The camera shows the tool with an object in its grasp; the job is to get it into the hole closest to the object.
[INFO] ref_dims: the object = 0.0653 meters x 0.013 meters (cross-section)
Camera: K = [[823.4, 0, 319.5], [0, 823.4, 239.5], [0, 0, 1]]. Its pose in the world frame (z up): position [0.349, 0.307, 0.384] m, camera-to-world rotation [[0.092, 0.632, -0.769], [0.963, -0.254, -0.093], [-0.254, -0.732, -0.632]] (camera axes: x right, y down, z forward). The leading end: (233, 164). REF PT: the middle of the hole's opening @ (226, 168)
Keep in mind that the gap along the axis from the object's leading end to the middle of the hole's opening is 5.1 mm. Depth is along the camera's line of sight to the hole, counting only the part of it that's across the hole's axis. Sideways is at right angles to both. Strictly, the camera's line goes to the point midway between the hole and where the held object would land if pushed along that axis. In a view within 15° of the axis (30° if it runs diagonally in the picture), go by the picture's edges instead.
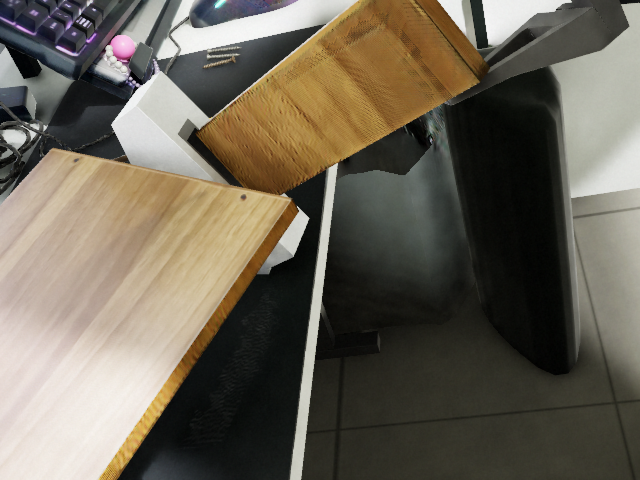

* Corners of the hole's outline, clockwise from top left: (195, 127), (263, 194), (257, 208), (186, 140)
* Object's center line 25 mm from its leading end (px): (252, 152)
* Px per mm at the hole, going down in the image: 1.5
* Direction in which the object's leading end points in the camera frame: [-0.56, 0.25, 0.79]
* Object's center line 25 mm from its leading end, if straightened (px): (258, 149)
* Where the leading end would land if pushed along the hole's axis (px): (228, 167)

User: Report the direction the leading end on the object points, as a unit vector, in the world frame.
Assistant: [-0.50, -0.67, -0.54]

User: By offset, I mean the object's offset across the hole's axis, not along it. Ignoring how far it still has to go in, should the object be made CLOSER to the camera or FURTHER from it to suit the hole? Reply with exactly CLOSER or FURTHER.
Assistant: CLOSER

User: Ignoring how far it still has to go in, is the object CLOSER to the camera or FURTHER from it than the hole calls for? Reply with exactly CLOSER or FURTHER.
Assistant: FURTHER

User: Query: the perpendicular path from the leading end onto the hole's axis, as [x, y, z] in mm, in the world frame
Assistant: [1.8, -1.3, 0.9]

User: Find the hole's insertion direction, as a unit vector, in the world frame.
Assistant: [-0.33, -0.82, -0.46]

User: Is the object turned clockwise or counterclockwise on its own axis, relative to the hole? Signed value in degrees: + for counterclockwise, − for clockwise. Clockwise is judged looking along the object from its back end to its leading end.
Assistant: -9

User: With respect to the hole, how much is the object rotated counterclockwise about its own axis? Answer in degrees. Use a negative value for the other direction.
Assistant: -9

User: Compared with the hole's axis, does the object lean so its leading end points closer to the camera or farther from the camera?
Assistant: Farther
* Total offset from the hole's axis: 2 mm
